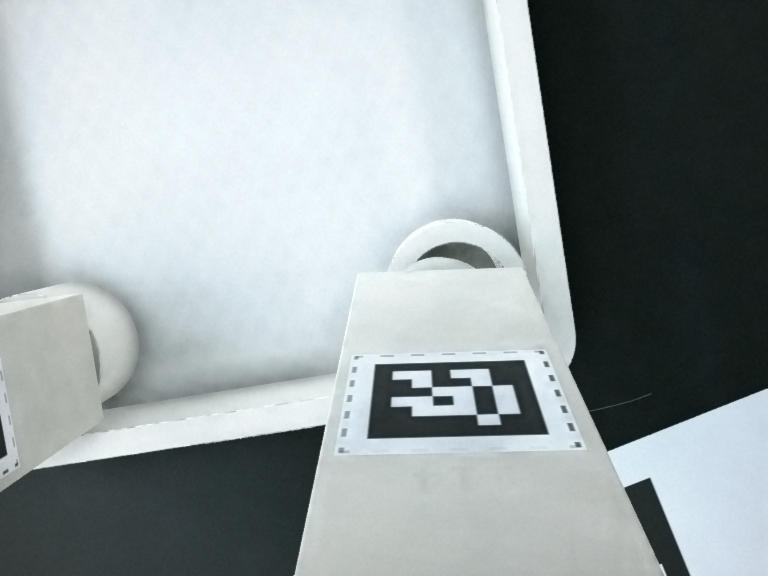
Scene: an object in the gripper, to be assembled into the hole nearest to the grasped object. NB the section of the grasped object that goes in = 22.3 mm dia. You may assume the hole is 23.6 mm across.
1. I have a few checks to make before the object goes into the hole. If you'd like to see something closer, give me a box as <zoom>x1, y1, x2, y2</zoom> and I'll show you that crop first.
<zoom>190, 140, 530, 480</zoom>
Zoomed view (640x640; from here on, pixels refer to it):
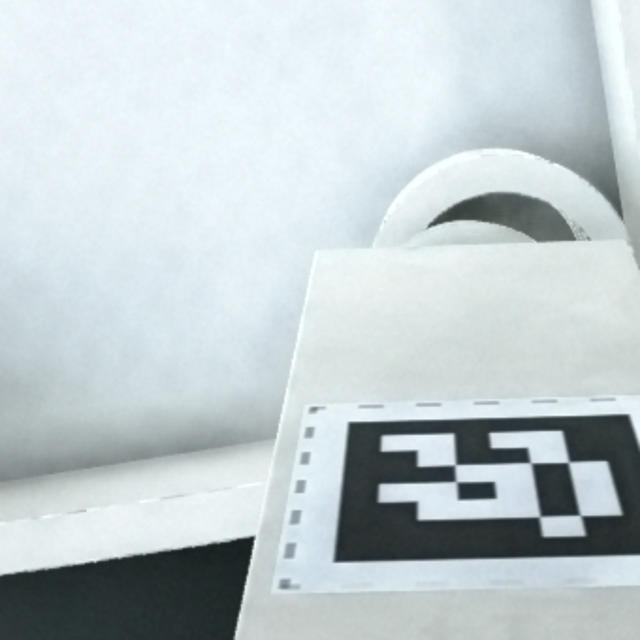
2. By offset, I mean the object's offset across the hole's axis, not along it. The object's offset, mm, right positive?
-4.4 mm
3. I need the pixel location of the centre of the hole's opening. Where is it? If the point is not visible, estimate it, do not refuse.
(501, 295)
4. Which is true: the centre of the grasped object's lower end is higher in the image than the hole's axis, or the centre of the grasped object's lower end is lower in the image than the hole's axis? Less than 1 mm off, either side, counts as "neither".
neither
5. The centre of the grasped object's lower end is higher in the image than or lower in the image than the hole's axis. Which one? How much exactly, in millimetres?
lower, 0.1 mm
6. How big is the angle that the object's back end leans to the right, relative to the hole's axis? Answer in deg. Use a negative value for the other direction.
1
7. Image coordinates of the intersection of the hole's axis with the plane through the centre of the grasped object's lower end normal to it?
(503, 299)
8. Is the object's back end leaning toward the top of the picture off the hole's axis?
no
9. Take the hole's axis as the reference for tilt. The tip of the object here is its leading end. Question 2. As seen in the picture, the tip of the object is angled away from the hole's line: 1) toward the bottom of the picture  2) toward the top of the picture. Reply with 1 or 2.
2
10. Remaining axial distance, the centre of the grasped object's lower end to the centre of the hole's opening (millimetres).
Can't tell exactly from nearly end-on: about 0 to 9 mm. A side view would help.
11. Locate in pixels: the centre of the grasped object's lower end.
(464, 300)
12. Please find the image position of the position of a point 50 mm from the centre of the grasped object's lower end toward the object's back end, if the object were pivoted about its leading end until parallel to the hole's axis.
(478, 378)
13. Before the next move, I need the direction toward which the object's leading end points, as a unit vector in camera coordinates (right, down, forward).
[0.03, -0.32, 0.95]
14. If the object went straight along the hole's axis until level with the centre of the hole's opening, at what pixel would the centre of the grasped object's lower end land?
(463, 296)
